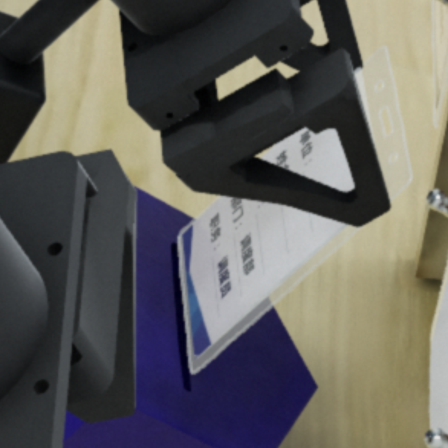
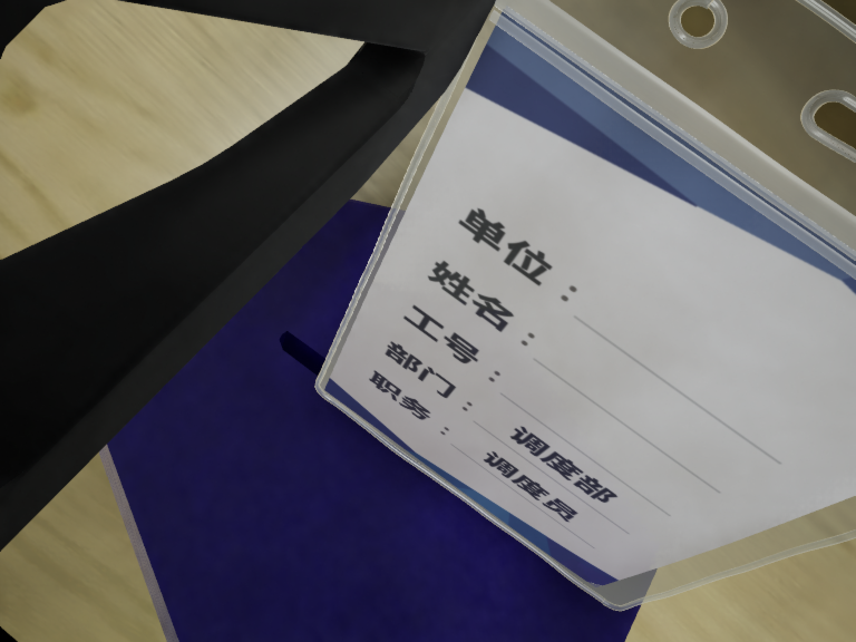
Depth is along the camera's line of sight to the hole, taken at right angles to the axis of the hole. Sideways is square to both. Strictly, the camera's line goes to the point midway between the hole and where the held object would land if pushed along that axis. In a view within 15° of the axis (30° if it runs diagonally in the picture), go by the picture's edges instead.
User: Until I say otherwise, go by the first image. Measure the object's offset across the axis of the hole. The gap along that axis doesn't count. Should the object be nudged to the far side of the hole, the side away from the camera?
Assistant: Yes
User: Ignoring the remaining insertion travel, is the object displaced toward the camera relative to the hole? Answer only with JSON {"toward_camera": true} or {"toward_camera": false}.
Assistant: {"toward_camera": true}
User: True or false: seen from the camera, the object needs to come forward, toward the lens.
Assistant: False
